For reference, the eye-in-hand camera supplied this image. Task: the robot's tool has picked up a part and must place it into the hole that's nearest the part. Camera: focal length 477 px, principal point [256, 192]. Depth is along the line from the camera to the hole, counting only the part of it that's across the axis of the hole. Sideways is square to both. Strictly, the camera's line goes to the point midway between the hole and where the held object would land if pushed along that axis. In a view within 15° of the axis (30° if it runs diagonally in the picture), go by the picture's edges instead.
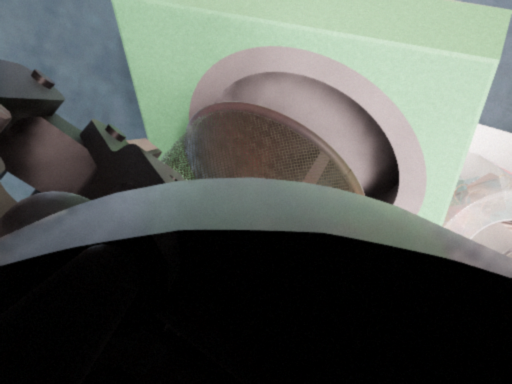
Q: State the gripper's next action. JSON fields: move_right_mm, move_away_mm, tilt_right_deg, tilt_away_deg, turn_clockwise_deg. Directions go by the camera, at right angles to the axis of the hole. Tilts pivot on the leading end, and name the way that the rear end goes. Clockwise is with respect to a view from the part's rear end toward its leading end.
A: {"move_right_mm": 3.9, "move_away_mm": -3.5, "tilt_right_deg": 2, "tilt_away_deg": -7, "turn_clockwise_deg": 0}
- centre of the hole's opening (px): [296, 163]
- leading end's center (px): [272, 184]
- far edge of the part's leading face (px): [247, 224]
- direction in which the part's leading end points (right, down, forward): [0.50, -0.69, 0.52]
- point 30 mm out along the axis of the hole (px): [266, 211]
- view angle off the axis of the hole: 46.0°
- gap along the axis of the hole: 13.9 mm
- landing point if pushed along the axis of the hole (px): [285, 163]
